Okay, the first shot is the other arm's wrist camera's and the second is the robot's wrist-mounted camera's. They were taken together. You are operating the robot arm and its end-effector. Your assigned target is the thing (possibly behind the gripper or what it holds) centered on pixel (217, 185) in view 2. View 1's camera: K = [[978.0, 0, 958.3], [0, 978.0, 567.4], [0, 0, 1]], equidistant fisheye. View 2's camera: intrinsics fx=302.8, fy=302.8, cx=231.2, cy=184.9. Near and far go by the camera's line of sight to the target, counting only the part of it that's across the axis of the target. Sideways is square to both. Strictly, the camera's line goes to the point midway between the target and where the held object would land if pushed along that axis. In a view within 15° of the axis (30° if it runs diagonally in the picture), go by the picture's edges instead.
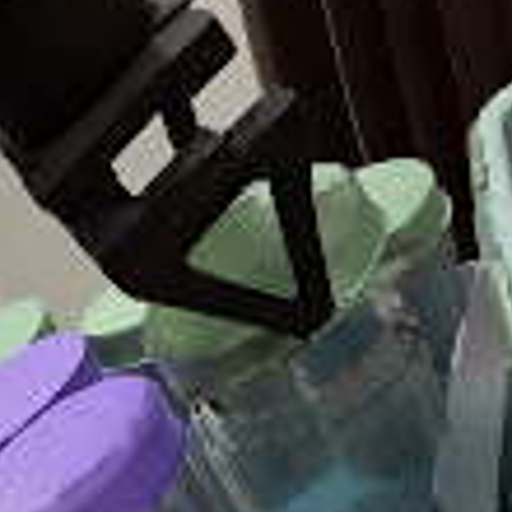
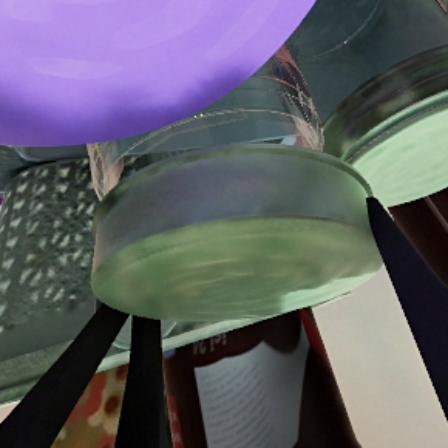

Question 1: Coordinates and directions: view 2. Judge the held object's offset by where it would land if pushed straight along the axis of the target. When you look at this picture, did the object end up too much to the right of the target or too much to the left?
right

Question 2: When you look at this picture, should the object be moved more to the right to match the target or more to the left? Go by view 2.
left

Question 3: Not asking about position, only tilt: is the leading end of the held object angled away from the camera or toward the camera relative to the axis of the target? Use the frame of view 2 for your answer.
Away

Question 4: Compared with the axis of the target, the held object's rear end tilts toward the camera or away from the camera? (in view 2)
Toward

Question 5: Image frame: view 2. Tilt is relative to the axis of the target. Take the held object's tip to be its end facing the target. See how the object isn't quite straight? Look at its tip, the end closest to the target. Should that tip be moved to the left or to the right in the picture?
Left
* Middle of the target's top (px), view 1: (293,345)
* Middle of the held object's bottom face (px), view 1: (271,291)
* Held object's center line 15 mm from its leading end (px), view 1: (250,261)
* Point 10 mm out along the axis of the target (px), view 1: (284,321)
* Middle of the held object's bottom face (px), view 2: (235,236)
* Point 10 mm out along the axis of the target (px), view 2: (223,207)
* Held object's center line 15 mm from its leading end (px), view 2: (240,275)
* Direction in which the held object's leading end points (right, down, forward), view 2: [-0.10, -0.80, 0.59]
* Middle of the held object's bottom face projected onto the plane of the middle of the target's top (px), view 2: (221,183)
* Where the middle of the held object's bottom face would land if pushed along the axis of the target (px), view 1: (292,343)

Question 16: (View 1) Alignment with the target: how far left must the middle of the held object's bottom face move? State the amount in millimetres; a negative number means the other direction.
0
